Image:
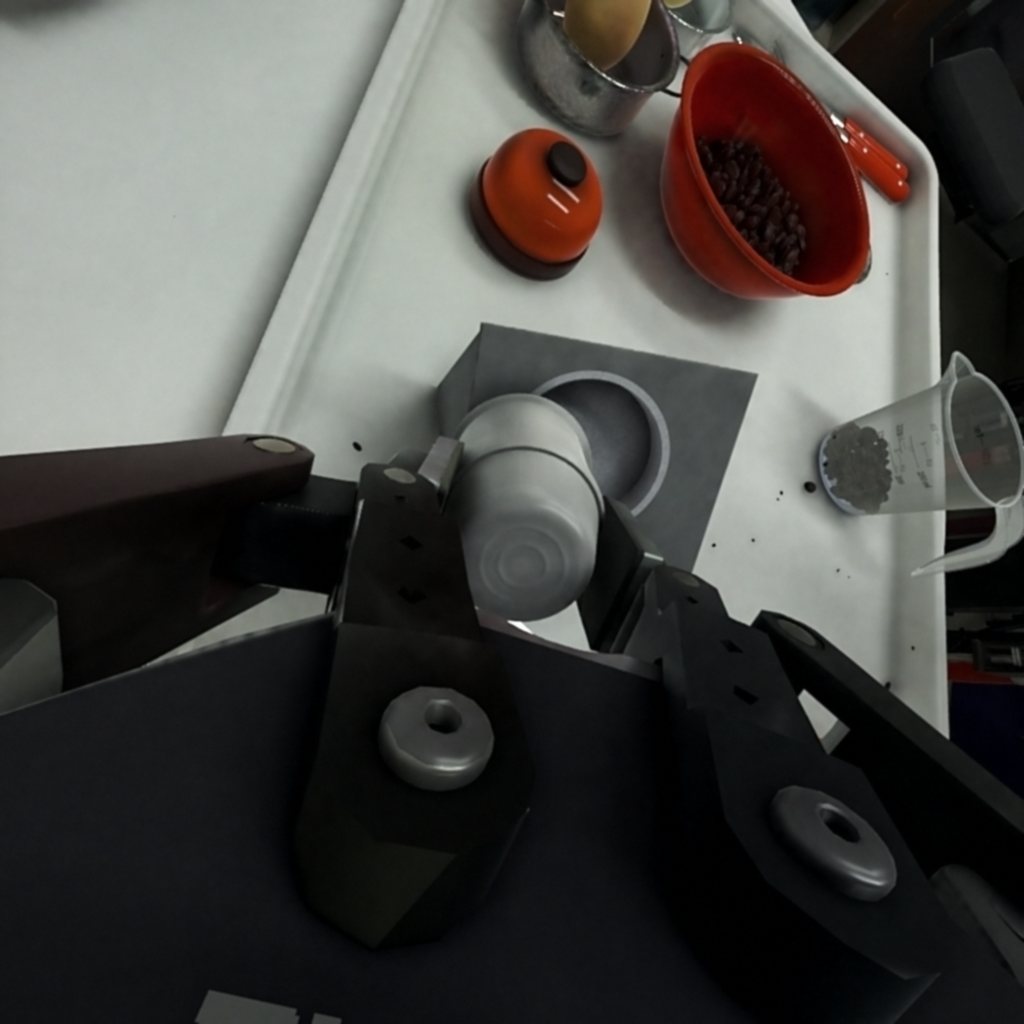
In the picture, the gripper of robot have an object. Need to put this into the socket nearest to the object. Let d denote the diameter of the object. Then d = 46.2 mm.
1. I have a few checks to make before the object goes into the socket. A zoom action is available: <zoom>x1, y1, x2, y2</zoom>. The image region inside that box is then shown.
<zoom>280, 130, 770, 620</zoom>
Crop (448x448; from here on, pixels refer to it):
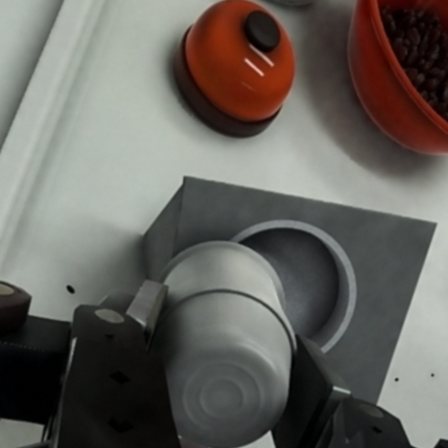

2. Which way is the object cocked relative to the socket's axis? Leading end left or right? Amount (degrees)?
0°

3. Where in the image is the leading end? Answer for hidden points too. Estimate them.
[218, 306]

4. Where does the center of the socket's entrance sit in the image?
[279, 299]

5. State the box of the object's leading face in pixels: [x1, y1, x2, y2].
[153, 240, 283, 366]

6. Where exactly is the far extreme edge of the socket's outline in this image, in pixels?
[296, 361]

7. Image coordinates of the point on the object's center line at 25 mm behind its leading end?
[219, 329]

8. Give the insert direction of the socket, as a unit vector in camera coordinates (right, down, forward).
[0.00, -0.35, 0.94]

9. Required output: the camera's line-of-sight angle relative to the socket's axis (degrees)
17

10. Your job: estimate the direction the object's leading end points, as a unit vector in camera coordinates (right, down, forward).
[0.00, -0.36, 0.93]

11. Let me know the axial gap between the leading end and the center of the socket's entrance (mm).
4.9

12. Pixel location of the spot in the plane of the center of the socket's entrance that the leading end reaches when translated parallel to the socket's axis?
[218, 303]

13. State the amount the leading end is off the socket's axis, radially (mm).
22.1
